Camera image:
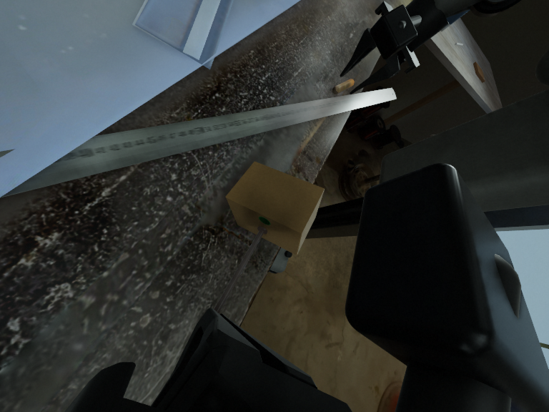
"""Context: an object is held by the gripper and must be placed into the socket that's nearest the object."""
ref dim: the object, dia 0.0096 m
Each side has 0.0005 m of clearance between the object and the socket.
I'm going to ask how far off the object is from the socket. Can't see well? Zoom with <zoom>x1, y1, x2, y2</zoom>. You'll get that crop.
<zoom>200, 190, 300, 290</zoom>
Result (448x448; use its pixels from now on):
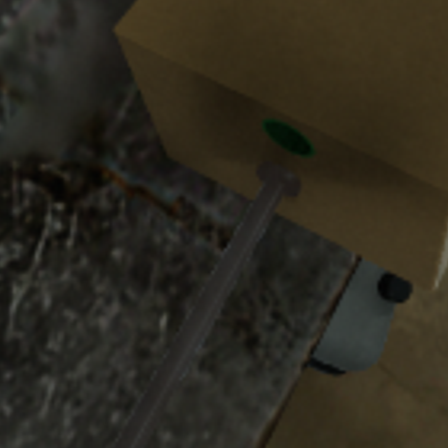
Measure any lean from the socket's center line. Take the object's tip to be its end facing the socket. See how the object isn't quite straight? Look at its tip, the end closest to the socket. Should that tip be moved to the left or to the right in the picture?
Right
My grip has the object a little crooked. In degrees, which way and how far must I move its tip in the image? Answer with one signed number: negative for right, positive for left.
-2.5°
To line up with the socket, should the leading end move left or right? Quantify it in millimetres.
left, 3 mm
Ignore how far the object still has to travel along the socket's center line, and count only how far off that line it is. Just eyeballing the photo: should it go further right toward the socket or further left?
It should go further left.
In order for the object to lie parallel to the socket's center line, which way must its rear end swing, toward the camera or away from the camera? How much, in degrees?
away, 2.3 degrees
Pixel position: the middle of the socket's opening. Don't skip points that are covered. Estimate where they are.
(288, 138)
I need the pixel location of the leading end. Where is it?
(283, 172)
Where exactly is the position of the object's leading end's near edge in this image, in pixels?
(288, 164)
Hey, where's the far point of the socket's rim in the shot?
(283, 146)
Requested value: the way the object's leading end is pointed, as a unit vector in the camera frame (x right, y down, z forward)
[0.43, -0.76, 0.49]
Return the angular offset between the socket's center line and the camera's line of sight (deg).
68.5 degrees
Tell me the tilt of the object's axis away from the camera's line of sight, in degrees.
68.3 degrees
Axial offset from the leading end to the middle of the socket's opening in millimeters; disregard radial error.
5 mm
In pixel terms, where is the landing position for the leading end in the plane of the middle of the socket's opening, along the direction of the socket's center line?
(296, 150)
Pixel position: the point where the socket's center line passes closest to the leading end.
(274, 159)
